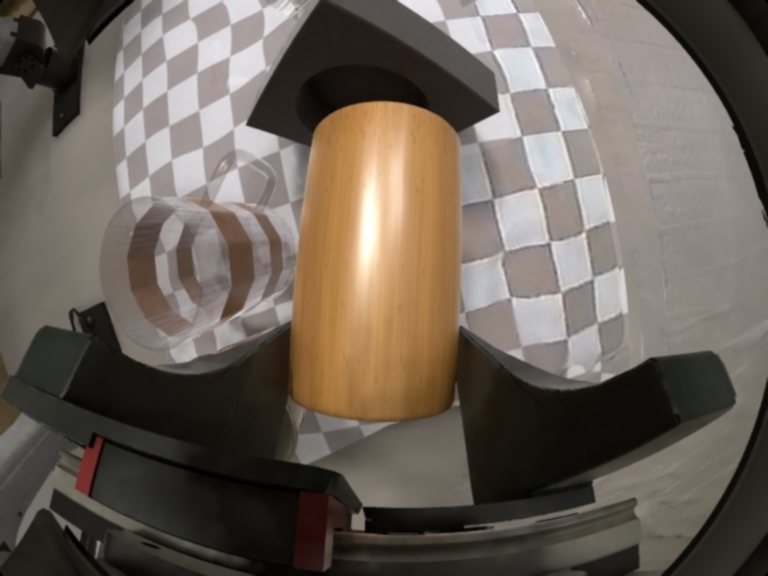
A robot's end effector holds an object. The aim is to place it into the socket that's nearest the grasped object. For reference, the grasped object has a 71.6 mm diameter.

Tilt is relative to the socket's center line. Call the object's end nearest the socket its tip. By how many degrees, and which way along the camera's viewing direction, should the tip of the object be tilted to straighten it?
4° away from the camera
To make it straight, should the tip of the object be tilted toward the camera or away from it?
The tip should be tilted 4° away from the camera.
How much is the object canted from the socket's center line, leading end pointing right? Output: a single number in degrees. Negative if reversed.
-2
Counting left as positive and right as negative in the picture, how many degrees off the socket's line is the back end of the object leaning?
-2°
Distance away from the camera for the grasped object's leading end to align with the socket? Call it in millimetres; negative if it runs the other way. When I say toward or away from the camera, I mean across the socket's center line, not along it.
5.6
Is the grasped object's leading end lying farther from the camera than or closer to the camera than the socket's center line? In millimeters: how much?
5.6 mm closer
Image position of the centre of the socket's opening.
[362, 113]
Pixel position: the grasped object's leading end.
[386, 143]
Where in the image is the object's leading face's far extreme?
[380, 173]
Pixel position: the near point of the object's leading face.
[395, 100]
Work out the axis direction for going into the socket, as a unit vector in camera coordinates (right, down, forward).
[0.08, -0.98, 0.17]
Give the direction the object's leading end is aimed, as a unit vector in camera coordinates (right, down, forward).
[0.06, -0.99, 0.11]
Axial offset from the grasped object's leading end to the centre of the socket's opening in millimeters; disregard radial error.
22.6 mm
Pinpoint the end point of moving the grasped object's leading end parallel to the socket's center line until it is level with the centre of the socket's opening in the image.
[390, 109]
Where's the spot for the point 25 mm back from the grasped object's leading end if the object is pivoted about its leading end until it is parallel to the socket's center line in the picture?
[382, 187]
